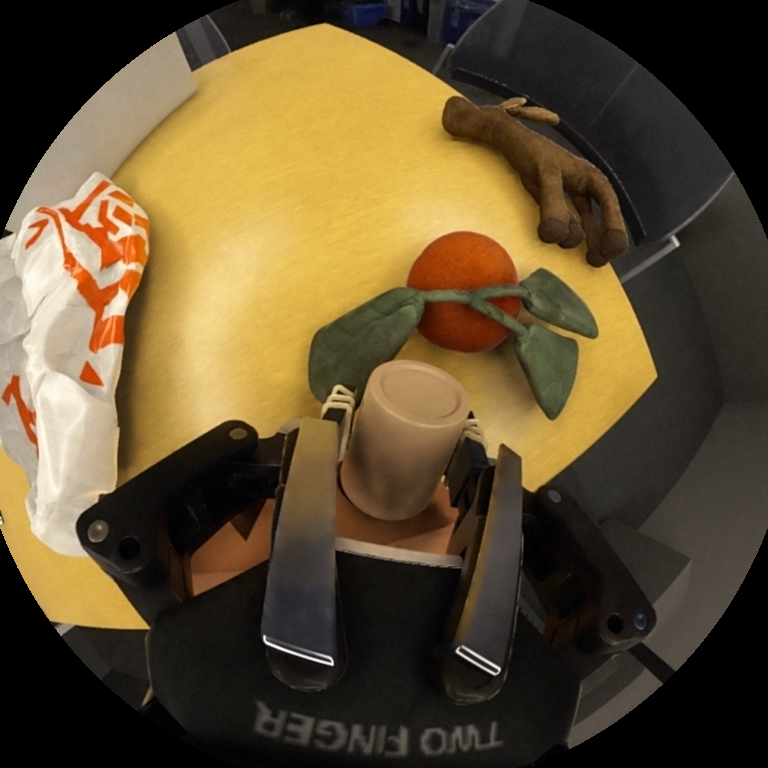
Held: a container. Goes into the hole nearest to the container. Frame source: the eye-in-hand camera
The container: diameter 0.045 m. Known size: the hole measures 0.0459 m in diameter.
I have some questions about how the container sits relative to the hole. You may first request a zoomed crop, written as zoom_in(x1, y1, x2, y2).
zoom_in(240, 360, 490, 610)
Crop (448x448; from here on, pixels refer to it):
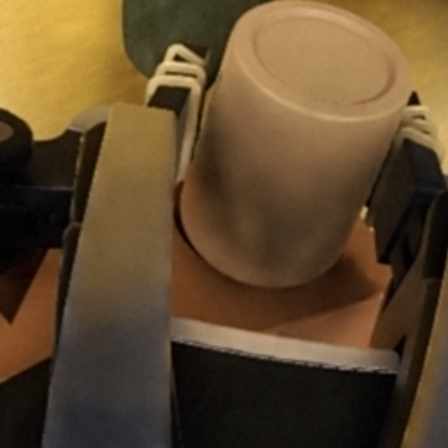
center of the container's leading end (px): (266, 210)
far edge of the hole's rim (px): (270, 164)
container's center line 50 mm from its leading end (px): (320, 65)
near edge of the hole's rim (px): (231, 274)
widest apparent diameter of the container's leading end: 171 px
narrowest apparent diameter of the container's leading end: 137 px
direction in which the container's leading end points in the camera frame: [-0.20, 0.79, 0.59]
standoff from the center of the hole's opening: 0.75 cm
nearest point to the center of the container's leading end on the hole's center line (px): (259, 194)
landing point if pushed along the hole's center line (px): (260, 229)
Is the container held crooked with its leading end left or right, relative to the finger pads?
left
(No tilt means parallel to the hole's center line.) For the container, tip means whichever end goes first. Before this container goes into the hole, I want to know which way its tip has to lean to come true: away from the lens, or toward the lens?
Toward the lens
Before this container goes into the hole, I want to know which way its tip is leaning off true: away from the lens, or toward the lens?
Away from the lens
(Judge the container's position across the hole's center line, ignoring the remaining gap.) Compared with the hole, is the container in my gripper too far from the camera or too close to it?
It's too close to the camera.
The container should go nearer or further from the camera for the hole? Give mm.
Further, 5.1 mm.
